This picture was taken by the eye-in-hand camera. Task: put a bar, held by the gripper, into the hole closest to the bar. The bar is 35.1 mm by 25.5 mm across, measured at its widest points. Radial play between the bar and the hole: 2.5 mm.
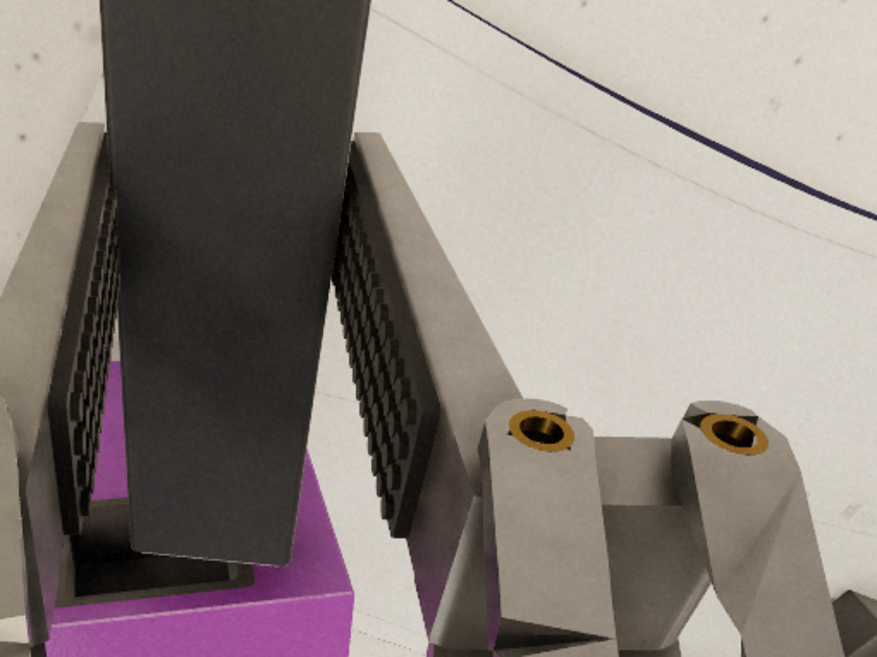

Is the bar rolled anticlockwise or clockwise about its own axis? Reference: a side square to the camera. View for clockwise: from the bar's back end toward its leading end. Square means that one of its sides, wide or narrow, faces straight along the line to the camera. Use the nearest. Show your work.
Across its leading end, its midline runs from (139, 511) to (292, 526)
Square to the camera, that would run from (139, 515) to (292, 522)
So it's rolled about 4° clockwise
So: clockwise
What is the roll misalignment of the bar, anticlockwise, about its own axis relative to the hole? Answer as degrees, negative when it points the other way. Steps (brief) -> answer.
Across its leading end, its midline runs from (139, 511) to (292, 526)
Matched to the hole, that would run from (138, 524) to (291, 513)
So it's rolled about 13° clockwise
So: -13
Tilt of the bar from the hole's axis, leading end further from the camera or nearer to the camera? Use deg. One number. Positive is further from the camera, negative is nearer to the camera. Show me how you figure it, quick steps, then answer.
If it were straight, the bar would be seen about 48° from end-on
It's seen about 42° from end-on
Its back end leans 48 - 42 = 6° nearer to the camera, so its leading end points further from the camera
So: 6
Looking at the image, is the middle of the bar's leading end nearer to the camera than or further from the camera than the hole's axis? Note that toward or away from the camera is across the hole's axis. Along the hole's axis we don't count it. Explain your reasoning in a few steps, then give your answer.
Leading end at (215, 518), hole at (147, 543)
Gap along the axis ≈ 11.6 mm
Pushed straight in, it lands at (217, 555)
Its miss has a component of 17.9 px nearer to the camera
Scale that way ≈ 2.9 px/mm
Offset = 17.9 / 2.9 = 6.2 mm
So: nearer
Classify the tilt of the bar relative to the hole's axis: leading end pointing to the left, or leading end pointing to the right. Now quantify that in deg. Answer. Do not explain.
3 deg left
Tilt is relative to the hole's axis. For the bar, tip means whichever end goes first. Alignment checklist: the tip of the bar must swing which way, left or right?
right
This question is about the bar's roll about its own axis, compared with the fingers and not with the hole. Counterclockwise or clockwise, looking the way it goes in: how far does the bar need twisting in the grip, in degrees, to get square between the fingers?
counterclockwise, 7 degrees
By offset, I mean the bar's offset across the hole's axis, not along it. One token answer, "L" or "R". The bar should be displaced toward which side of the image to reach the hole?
L
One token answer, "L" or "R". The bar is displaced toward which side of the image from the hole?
R
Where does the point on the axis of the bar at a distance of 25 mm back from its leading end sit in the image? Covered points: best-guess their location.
(219, 438)
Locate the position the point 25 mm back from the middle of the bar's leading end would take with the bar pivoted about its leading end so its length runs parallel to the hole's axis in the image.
(212, 429)
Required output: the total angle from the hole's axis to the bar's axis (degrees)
7
